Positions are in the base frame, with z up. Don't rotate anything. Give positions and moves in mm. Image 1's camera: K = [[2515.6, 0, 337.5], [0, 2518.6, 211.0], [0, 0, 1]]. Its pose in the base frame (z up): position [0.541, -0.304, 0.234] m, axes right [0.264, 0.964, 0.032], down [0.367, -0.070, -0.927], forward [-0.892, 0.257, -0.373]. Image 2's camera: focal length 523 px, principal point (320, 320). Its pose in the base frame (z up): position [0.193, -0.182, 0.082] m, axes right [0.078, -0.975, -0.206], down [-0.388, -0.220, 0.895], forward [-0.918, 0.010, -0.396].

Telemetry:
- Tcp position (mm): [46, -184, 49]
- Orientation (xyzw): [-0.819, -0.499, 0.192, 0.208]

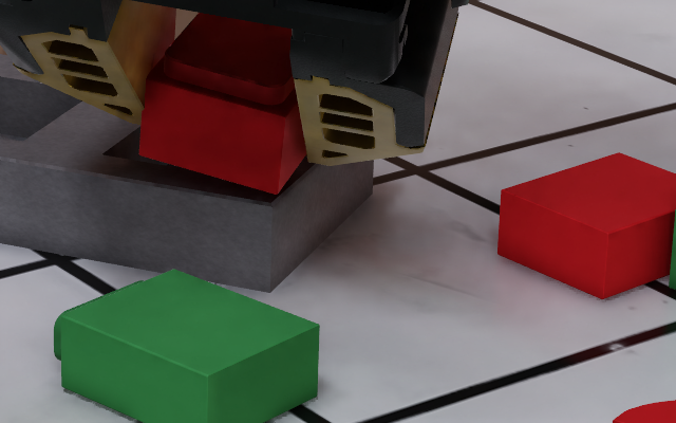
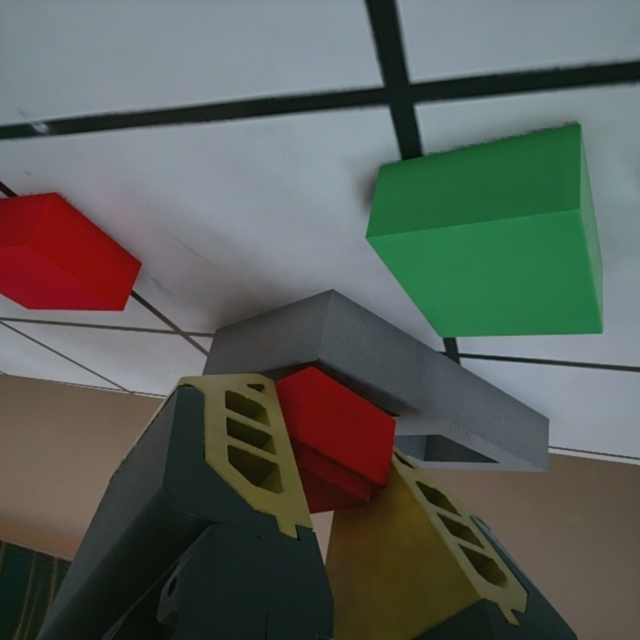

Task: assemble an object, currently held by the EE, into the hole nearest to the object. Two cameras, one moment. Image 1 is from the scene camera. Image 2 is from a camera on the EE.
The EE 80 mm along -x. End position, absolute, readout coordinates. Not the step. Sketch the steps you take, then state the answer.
Now at [46, -184, 49]
Move by [-80, 0, 0]
x: 46 - 80 = -34
y: -184 + 0 = -184
z: 49 + 0 = 49
Final answer: [-34, -184, 49]

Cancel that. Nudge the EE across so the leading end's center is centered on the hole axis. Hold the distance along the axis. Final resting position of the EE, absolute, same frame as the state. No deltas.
[27, -185, 49]
